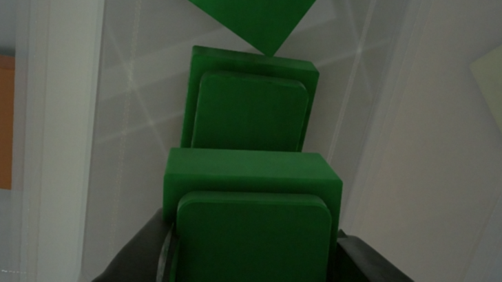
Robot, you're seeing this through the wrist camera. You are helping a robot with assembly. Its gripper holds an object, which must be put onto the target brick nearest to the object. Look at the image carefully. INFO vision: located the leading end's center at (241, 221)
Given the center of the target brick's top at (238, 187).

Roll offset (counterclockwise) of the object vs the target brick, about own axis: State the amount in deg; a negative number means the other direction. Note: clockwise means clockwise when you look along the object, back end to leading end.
5
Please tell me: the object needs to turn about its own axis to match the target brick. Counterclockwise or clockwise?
clockwise
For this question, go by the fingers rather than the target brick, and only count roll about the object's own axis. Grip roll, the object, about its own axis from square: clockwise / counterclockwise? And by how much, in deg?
counterclockwise, 5 degrees
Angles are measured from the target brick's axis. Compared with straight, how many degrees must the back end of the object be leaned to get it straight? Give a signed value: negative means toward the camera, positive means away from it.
+11°
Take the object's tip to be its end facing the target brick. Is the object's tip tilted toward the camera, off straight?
No.
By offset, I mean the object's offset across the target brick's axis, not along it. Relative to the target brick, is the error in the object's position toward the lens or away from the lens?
Toward the lens
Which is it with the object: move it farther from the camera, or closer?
Move it farther from the camera, 5.2 mm.
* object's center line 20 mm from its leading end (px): (249, 263)
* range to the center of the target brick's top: 14.2 cm
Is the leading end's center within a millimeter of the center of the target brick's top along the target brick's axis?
no
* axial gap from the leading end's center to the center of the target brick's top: 23.5 mm
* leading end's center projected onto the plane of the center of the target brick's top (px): (233, 170)
